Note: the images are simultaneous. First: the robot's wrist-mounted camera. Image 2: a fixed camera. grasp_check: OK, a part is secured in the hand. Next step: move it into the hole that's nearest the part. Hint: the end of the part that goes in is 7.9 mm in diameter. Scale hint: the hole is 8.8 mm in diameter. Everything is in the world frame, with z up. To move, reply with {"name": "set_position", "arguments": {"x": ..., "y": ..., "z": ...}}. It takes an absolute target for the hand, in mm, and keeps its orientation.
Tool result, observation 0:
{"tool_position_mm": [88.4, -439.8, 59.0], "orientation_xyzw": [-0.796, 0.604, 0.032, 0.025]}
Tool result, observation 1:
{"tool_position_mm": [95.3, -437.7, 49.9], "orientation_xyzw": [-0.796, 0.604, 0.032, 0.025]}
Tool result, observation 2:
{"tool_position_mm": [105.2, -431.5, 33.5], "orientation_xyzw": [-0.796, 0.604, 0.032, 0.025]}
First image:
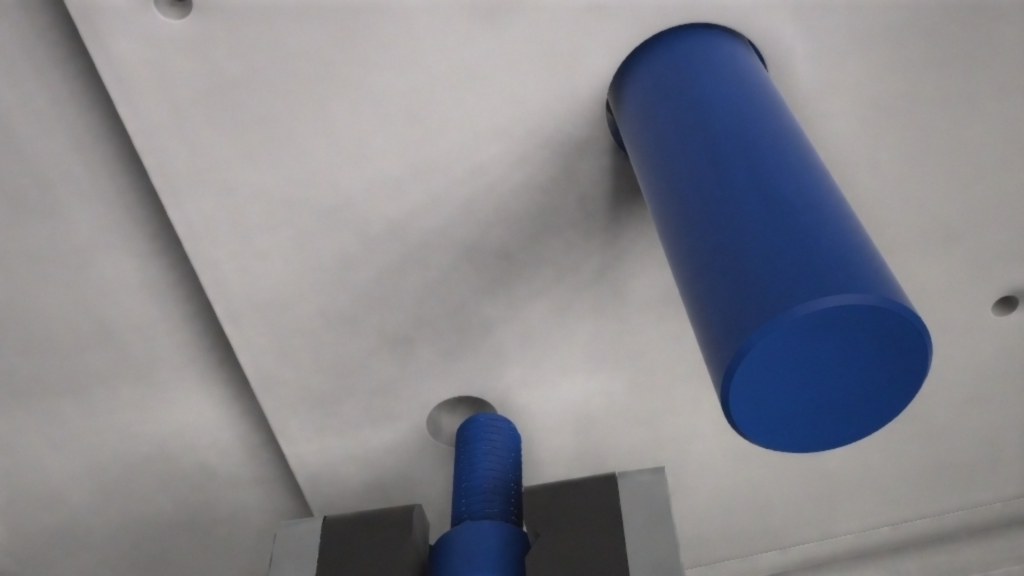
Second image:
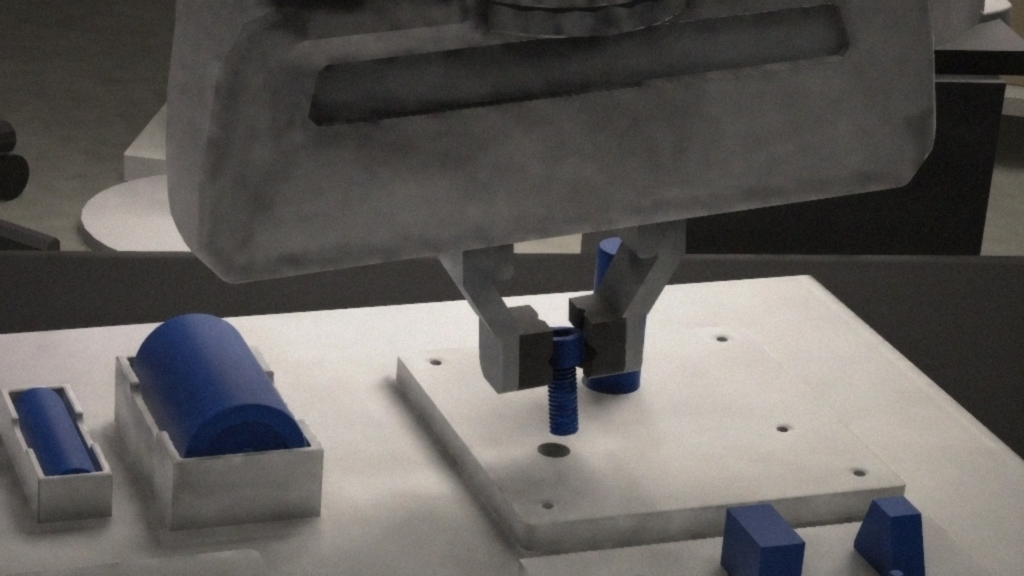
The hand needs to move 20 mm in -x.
{"name": "set_position", "arguments": {"x": 85.2, "y": -431.5, "z": 33.5}}

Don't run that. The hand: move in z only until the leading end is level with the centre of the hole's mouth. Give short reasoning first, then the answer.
Now at [105.2, -431.5, 33.5]
Move by [0.0, 0.0, -4.6]
x: 105.2 + 0.0 = 105.2
y: -431.5 + 0.0 = -431.5
z: 33.5 - 4.6 = 28.9
Answer: {"name": "set_position", "arguments": {"x": 105.2, "y": -431.5, "z": 28.9}}
